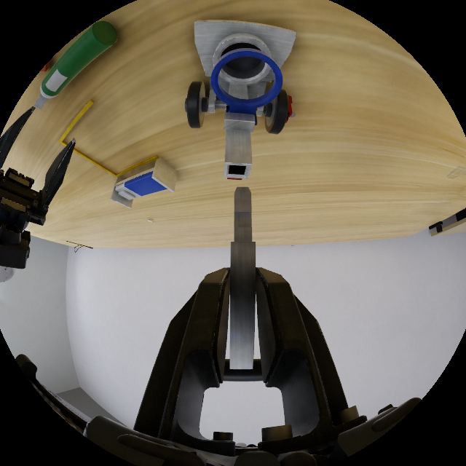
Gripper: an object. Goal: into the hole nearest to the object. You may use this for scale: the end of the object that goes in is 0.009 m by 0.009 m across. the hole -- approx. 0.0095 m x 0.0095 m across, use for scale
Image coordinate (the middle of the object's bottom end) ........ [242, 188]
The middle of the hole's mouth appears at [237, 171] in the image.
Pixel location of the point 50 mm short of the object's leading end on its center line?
[242, 281]
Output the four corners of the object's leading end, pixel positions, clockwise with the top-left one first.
[235, 186], [249, 186], [248, 191], [236, 191]
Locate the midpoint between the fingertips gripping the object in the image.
[242, 271]
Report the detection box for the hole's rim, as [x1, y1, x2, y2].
[227, 165, 247, 176]
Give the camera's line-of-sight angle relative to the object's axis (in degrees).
64 degrees
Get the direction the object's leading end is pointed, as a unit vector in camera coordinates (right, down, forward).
[0.01, -0.98, 0.20]
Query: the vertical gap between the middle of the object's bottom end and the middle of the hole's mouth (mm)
10 mm
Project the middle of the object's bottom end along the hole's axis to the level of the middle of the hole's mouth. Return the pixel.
[242, 174]
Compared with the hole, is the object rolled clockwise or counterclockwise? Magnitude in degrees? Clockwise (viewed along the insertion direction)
counterclockwise, 7 degrees
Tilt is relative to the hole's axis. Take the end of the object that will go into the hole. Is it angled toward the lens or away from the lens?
Toward the lens
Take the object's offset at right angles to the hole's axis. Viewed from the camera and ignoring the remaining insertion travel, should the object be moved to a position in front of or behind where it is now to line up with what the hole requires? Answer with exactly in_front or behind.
in_front
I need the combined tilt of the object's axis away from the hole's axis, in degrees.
3 degrees
